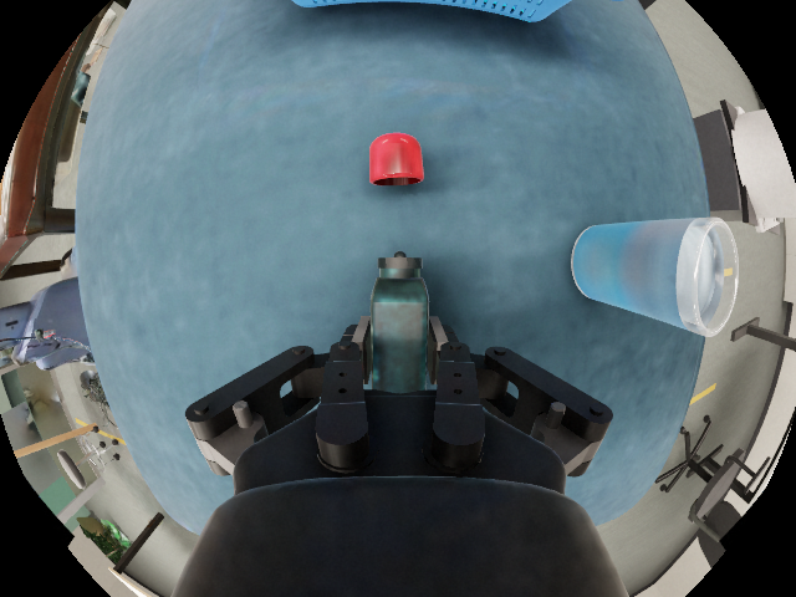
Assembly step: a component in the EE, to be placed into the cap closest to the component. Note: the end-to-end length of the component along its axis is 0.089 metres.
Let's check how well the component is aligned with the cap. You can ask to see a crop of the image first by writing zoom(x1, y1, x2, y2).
zoom(220, 70, 570, 420)
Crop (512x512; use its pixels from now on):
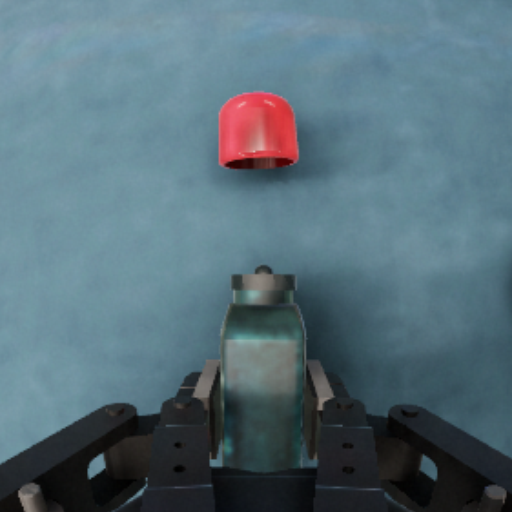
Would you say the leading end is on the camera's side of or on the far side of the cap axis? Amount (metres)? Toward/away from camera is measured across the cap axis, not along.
Can't tell exactly from this view: probably between 0.0120 m to the camera's side and 0.0040 m to the far side. A closer look or another angle would help.
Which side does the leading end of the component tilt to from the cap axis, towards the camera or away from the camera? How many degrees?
7 deg away
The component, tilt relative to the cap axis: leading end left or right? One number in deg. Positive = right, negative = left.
3
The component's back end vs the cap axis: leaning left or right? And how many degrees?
3 deg left
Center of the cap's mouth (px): [259, 163]
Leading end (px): [263, 264]
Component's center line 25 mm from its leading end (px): [263, 334]
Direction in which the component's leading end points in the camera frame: [0.01, -0.99, -0.11]
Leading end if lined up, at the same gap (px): [264, 263]
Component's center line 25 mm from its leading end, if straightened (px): [267, 333]
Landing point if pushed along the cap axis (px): [258, 162]
